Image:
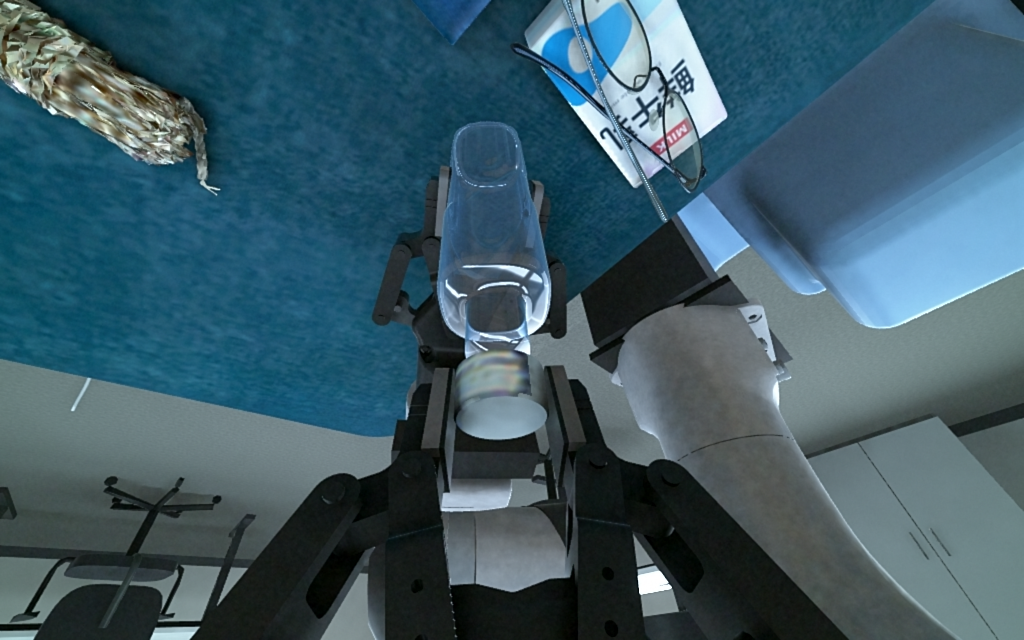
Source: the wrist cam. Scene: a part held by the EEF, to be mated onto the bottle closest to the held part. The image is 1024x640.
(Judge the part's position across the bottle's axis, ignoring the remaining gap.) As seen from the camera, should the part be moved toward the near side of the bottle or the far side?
near

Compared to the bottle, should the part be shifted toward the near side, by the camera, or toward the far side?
Toward the near side, 2.9 mm.

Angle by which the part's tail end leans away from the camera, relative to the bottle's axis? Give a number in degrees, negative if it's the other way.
1

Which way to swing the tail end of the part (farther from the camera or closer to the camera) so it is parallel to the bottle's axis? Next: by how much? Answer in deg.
Closer, 1 deg
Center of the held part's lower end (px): [499, 375]
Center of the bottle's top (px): [497, 353]
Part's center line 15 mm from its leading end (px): [501, 411]
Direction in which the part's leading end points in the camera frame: [-0.07, -0.75, 0.65]
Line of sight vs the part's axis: 57 deg
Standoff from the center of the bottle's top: 8.3 mm
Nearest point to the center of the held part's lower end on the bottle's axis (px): [498, 371]
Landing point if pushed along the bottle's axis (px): [498, 358]
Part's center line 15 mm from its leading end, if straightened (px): [501, 411]
